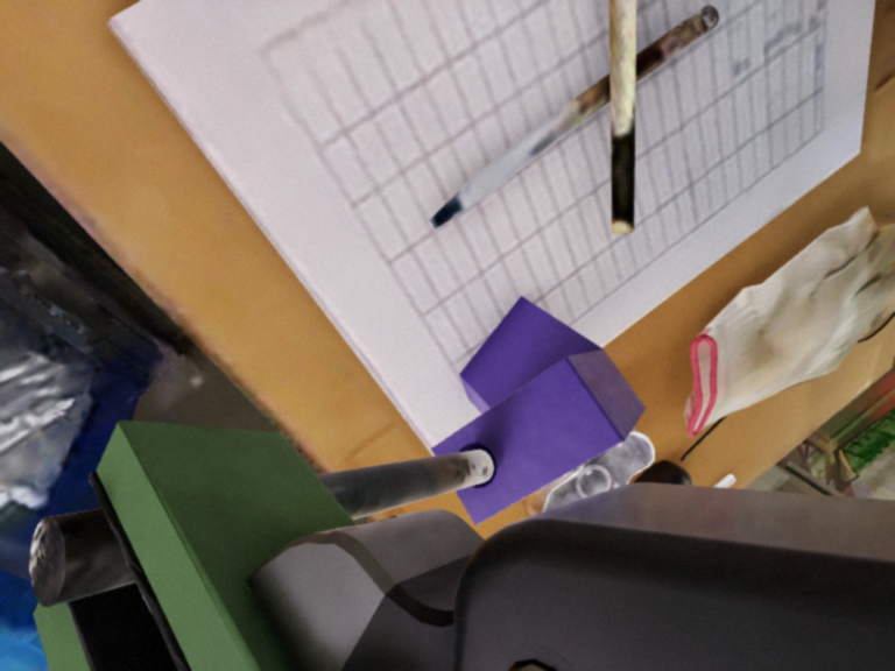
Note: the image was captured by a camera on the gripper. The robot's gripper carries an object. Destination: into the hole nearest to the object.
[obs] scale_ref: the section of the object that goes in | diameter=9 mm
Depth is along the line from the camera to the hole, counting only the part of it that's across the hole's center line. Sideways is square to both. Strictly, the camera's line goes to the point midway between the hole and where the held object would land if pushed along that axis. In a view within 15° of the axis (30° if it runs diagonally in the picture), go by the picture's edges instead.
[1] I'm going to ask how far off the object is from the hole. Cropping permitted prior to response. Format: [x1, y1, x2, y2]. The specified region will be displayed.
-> [390, 420, 540, 570]
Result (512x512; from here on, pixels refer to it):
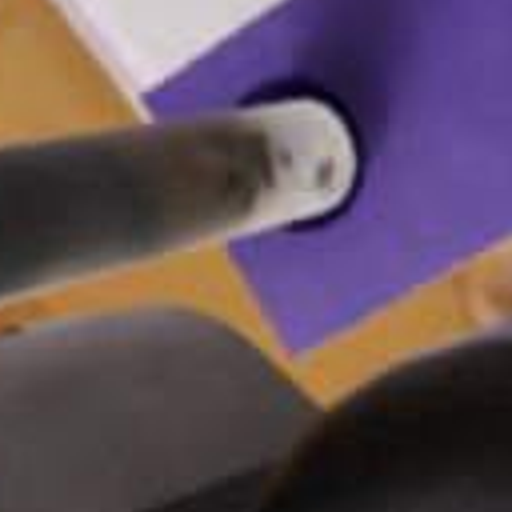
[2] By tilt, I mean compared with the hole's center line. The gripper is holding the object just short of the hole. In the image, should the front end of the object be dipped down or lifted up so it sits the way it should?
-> up
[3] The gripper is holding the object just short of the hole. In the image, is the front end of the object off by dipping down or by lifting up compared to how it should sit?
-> down
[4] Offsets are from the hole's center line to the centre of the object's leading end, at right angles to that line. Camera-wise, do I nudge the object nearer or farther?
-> farther
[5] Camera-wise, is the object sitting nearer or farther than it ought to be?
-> nearer
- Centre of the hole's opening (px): (293, 153)
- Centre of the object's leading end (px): (305, 156)
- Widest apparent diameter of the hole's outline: 157 px
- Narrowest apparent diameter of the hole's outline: 136 px
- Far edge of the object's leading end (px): (263, 181)
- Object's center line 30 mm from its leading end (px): (98, 202)
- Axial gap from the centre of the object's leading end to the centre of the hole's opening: 3 mm
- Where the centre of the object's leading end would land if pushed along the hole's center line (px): (319, 147)
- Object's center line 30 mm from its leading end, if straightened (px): (125, 267)
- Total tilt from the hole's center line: 9 deg
